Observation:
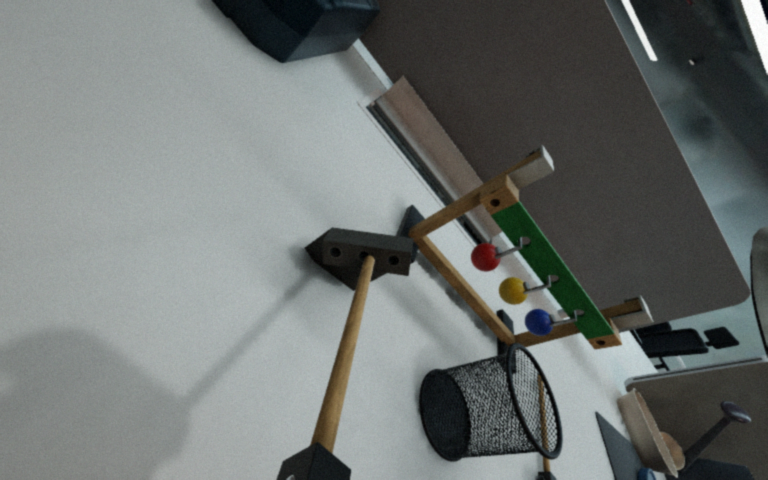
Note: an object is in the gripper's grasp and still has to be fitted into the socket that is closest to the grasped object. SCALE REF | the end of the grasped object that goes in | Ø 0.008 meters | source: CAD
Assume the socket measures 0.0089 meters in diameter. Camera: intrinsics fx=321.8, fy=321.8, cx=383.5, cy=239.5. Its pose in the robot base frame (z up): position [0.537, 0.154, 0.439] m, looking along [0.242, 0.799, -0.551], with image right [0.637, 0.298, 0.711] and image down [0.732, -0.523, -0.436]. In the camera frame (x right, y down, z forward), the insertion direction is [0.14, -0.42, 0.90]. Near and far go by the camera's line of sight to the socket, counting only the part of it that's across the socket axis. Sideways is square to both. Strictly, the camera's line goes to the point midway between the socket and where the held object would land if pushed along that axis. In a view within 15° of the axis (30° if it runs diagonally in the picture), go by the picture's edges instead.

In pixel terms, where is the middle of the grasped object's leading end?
[369, 259]

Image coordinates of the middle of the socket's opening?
[364, 256]

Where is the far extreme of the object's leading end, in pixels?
[367, 263]

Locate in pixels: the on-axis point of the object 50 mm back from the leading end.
[360, 293]

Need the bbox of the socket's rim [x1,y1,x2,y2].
[358, 251, 369, 261]

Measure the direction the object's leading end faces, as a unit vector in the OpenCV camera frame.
[0.07, -0.37, 0.93]

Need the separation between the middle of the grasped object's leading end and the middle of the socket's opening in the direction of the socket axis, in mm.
3.6 mm

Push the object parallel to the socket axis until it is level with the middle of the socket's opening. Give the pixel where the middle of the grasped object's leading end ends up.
[370, 257]

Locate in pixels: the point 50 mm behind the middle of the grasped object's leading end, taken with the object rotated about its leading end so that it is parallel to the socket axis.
[355, 296]

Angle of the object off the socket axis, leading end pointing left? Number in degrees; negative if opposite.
2.6

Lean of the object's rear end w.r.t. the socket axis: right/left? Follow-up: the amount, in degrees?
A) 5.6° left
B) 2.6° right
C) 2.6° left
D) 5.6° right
B

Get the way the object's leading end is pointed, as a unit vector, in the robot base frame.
[0.00, 0.95, -0.30]

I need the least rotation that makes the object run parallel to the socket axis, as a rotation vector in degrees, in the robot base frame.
[5, 0, 0]

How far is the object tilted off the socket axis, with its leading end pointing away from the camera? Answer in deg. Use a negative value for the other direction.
4.3

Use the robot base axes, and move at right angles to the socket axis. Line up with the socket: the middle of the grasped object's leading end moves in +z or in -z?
-z

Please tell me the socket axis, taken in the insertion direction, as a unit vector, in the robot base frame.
[0.00, 0.98, -0.22]
